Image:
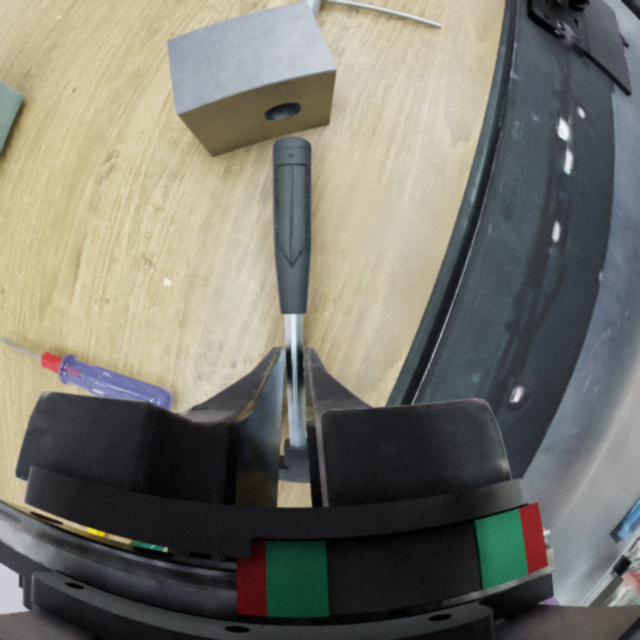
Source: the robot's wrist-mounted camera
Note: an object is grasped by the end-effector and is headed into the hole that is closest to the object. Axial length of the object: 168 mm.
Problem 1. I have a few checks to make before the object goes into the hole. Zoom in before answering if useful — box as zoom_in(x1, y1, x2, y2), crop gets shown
zoom_in(220, 40, 440, 260)
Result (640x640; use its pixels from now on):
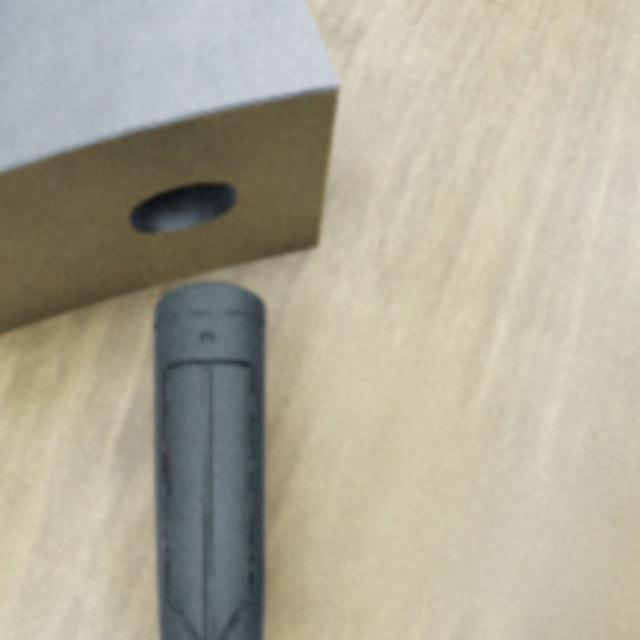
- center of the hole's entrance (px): [183, 208]
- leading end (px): [210, 297]
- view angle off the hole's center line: 59°
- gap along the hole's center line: 19.8 mm
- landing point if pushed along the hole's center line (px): [182, 203]
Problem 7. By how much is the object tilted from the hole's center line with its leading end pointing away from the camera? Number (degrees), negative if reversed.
2
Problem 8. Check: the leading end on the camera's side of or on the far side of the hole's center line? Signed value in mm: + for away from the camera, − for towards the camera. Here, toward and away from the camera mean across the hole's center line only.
-1.8
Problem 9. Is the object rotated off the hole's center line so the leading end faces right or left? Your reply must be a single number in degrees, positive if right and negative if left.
15
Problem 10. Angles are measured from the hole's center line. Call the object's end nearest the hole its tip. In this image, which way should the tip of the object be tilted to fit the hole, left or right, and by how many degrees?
Left, 15 degrees
